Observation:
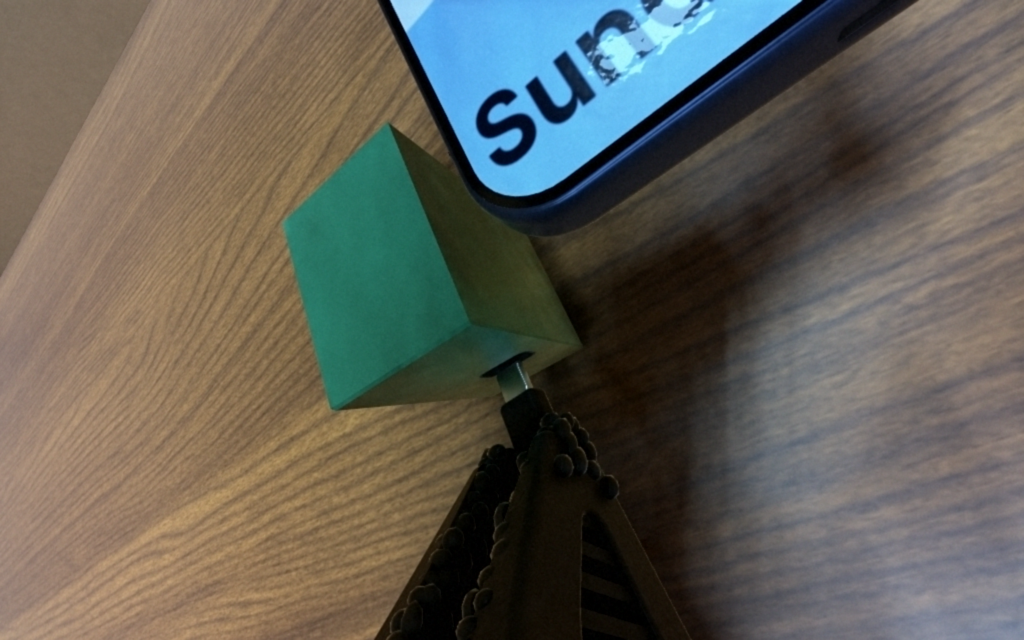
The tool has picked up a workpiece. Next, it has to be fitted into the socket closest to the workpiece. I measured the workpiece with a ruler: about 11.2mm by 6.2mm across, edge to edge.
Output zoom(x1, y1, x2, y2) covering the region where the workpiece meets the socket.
zoom(440, 320, 580, 460)
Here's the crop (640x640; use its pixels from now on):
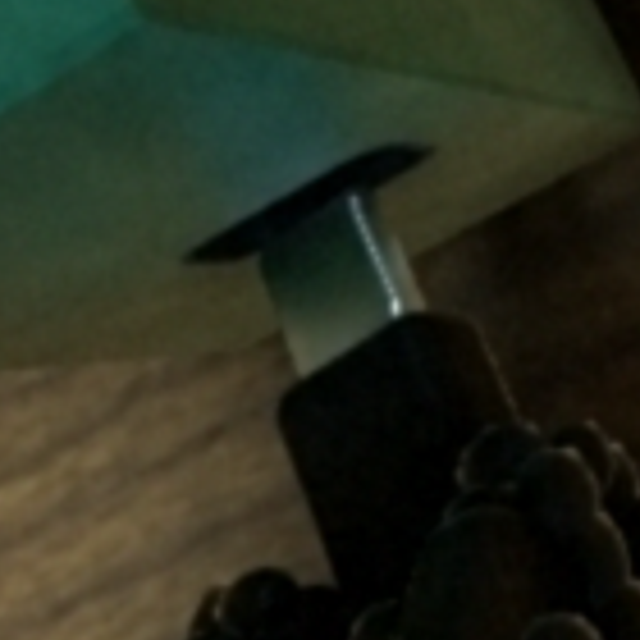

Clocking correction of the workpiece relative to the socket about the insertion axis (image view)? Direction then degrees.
CW 11 deg

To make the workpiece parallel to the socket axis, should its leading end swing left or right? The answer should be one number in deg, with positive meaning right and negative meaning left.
-1

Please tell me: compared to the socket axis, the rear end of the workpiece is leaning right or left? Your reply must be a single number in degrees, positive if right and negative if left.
-1

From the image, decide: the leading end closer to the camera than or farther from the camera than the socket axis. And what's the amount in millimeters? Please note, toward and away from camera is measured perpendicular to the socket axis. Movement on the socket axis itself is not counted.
0 mm

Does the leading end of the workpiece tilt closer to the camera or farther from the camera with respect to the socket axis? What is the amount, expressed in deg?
6 degrees farther

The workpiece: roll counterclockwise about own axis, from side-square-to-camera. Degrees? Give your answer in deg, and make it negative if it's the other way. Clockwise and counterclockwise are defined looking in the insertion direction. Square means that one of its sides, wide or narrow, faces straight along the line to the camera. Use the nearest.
36

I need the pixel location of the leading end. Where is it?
(311,217)

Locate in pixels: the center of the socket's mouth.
(309,205)

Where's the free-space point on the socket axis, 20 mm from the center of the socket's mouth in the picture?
(467,574)

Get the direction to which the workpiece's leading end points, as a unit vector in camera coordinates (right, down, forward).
[-0.37, -0.83, 0.42]

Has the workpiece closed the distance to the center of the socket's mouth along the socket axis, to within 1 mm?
yes

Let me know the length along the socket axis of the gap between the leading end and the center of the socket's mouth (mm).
1

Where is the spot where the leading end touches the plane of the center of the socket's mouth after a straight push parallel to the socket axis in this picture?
(306,207)

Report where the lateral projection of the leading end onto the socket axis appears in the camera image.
(313,215)

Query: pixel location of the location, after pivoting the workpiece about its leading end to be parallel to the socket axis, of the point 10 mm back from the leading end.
(387,396)

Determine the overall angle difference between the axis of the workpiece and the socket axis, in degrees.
6
